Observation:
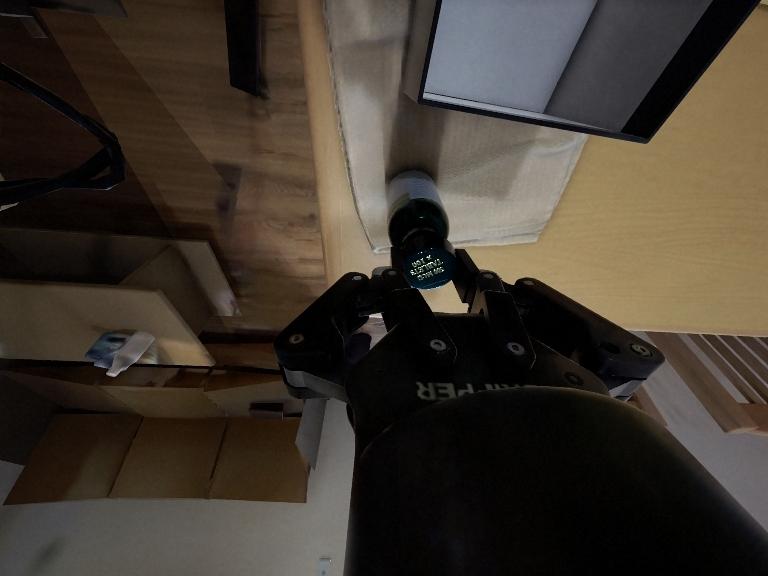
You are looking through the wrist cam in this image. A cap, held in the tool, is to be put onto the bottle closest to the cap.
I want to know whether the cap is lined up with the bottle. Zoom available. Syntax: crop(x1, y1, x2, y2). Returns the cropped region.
crop(380, 190, 480, 290)
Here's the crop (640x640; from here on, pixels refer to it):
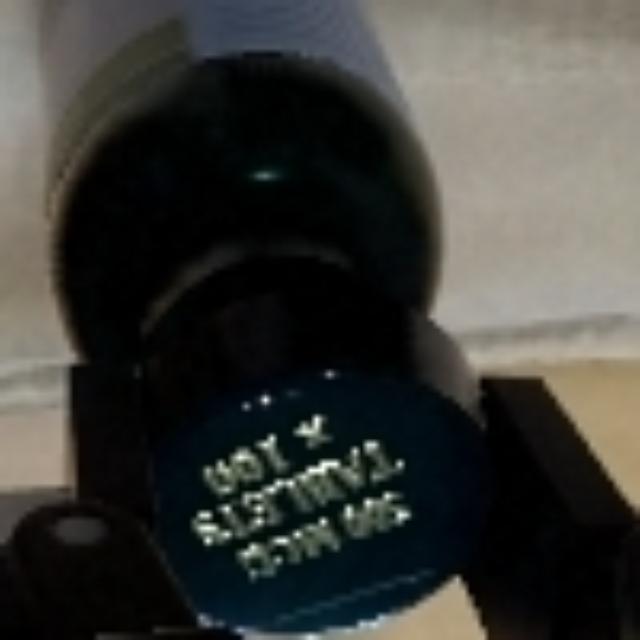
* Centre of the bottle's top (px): (270, 376)
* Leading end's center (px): (297, 432)
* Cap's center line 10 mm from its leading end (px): (305, 494)
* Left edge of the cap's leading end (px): (124, 468)
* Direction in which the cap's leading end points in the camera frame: [0.03, -0.75, 0.66]
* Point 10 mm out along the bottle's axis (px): (281, 427)
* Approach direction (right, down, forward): [-0.01, -0.68, 0.73]
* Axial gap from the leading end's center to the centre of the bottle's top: 7 mm
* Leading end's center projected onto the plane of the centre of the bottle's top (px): (288, 396)
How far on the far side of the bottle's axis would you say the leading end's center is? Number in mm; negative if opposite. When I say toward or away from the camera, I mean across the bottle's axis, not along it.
+3
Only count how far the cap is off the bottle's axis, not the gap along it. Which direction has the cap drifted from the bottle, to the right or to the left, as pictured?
It has drifted to the right.
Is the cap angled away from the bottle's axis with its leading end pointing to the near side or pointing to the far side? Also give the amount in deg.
Near side, 4.9°
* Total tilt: 6.0°
